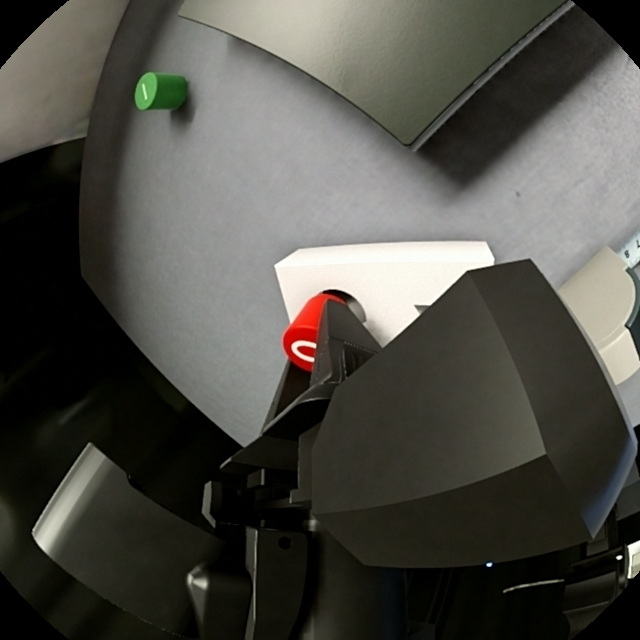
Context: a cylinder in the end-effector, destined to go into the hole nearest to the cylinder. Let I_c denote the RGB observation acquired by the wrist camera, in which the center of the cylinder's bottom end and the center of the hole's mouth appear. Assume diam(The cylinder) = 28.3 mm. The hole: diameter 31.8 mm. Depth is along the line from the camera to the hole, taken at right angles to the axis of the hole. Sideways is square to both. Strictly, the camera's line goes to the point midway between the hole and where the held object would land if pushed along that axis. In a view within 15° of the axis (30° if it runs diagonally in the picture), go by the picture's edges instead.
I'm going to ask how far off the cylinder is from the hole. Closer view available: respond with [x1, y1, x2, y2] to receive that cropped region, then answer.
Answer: [250, 240, 380, 370]
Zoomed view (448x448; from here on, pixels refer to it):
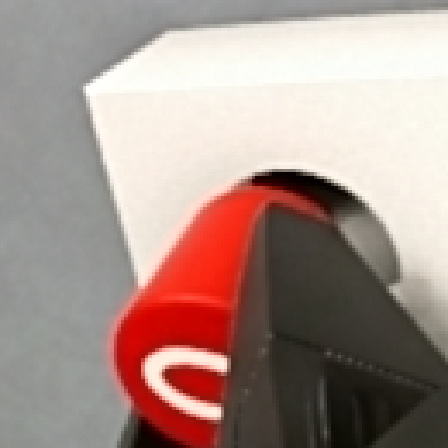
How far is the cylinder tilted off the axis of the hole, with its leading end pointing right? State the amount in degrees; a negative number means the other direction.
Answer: -5
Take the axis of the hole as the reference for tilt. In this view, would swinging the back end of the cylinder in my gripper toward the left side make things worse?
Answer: No
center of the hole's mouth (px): [301, 263]
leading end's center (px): [272, 264]
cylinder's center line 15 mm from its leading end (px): [240, 323]
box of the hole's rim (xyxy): [207, 168, 401, 349]
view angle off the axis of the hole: 37 degrees
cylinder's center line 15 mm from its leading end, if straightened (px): [232, 317]
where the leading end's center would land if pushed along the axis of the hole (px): [278, 256]
